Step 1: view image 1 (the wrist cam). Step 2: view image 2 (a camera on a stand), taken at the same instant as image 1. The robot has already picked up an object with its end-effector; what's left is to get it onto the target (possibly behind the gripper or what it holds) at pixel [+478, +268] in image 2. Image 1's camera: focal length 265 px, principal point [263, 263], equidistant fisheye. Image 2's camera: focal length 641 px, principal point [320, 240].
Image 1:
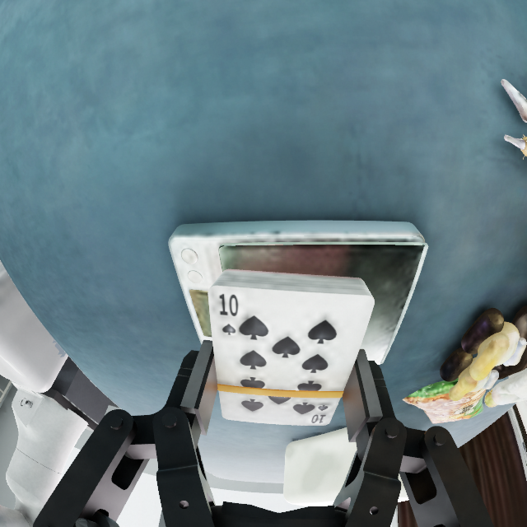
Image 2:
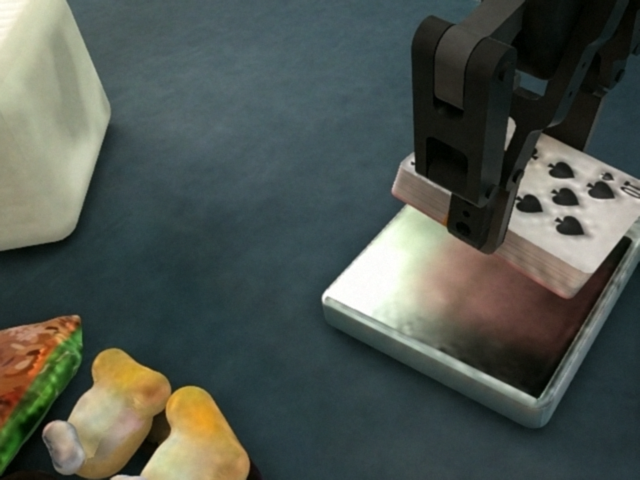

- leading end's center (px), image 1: [285, 352]
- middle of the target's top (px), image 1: [320, 321]
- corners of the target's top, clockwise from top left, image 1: [217, 246], [428, 245], [382, 364], [242, 366]
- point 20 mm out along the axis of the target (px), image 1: [323, 350]
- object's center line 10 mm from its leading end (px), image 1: [285, 368]
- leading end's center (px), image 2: [510, 204]
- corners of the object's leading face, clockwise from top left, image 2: [387, 193], [465, 127], [639, 216], [569, 303]
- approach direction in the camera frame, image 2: [0.14, 0.72, 0.68]
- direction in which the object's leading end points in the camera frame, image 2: [0.01, 0.65, 0.76]
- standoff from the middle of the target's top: 23.9 mm
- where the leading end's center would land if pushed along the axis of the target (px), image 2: [507, 245]
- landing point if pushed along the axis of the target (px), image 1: [286, 316]

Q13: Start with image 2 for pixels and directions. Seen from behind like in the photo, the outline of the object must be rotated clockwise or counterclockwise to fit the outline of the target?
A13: counterclockwise

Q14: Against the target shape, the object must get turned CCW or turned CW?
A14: CCW

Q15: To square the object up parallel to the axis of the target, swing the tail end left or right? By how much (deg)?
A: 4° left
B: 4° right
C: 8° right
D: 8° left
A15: D

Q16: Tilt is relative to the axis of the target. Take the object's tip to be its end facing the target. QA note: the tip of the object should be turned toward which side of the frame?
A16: Right

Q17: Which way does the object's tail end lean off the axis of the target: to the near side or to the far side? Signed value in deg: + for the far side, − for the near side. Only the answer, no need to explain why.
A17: -4

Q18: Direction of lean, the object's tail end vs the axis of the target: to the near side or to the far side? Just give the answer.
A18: near side

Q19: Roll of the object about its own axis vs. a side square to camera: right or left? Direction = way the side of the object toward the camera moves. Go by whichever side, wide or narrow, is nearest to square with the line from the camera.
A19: left

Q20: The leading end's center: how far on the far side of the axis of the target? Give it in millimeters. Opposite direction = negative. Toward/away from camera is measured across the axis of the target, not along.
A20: 15.5

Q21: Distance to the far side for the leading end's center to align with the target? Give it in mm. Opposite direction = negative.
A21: -15.5

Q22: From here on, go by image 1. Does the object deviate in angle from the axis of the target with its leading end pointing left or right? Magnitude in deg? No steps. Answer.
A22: 1° left

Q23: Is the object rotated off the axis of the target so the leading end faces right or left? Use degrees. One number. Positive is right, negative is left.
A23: -1

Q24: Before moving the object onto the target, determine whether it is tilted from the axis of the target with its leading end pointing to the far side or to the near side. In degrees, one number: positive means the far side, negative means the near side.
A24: 9

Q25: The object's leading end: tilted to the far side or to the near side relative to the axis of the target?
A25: far side
